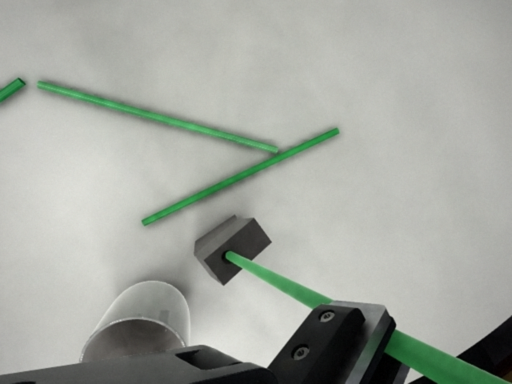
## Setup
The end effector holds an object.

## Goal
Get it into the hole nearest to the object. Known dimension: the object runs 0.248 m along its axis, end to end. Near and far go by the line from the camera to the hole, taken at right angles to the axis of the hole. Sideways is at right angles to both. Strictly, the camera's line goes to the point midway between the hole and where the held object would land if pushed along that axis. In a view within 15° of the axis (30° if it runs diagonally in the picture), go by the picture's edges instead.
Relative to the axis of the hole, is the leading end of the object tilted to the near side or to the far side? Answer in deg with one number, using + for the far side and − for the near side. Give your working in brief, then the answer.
If it were straight, the object would be seen about 17° from end-on
It's seen about 18° from end-on
Its tail end leans 18 - 17 = 1° to the far side, so its leading end points to the near side
So: -1

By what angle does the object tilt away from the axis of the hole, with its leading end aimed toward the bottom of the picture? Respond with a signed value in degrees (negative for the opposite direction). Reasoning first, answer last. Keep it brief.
Leading end at (229, 255)
50 mm back along its center line: (249, 265)
If it were straight, that would be at (248, 261)
The difference has a component of 3.8 px toward the bottom of the picture
At about 1.43 px/mm, that's 3.8 / 1.43 = 2.7 mm
Its tail end leans asin(2.7 / 50) = 3° that way, so its leading end points toward the top of the picture
So: -3
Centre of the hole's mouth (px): (228, 257)
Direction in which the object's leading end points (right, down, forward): [-0.37, 0.06, 0.93]
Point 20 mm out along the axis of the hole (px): (234, 259)

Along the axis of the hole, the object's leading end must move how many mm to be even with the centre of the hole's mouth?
Unclear from this far: probably 0 to 14 mm. A closer look would help.
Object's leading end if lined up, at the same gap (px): (229, 257)
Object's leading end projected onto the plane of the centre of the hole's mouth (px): (228, 255)
